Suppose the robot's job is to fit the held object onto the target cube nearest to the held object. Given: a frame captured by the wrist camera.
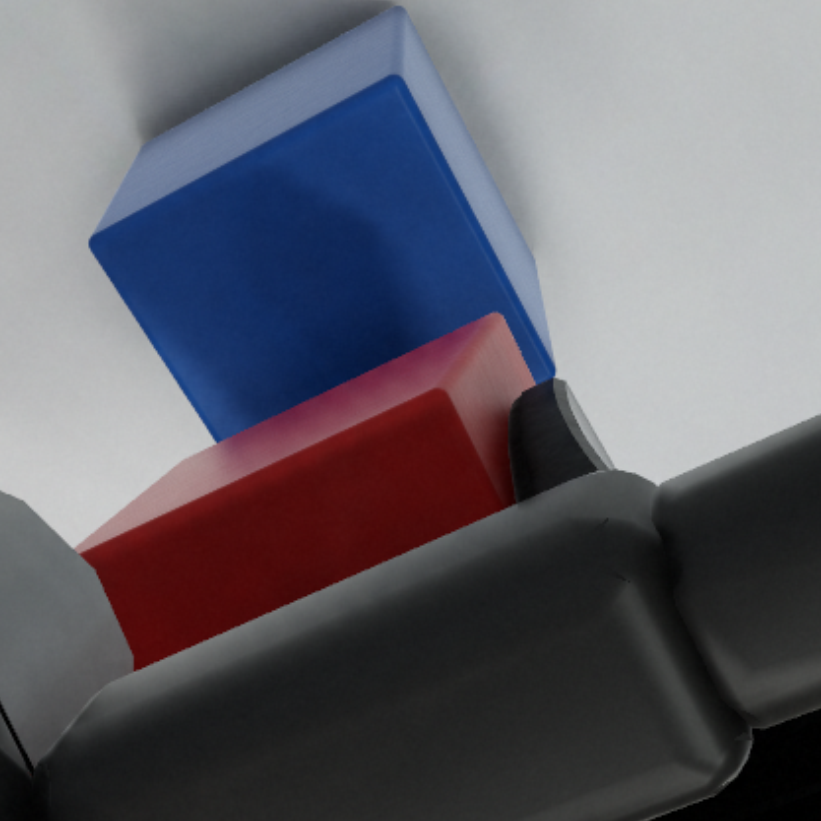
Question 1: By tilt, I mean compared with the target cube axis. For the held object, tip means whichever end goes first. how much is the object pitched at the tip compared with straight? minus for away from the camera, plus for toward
-10.5°
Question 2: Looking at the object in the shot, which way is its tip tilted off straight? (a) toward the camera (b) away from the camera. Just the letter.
b
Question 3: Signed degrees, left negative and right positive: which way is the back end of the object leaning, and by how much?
-10.5°
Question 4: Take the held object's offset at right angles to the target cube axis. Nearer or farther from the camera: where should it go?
nearer
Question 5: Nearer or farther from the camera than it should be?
farther
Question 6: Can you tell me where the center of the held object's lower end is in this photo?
x=413, y=542
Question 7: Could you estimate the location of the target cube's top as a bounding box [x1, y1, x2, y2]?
[81, 71, 561, 523]
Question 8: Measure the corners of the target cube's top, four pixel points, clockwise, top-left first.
x=81, y=242, x=399, y=71, x=561, y=380, x=264, y=523
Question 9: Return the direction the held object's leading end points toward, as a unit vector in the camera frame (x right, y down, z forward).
[0.16, -0.30, 0.94]
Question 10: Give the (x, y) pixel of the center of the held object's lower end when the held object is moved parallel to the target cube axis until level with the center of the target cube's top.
x=414, y=460
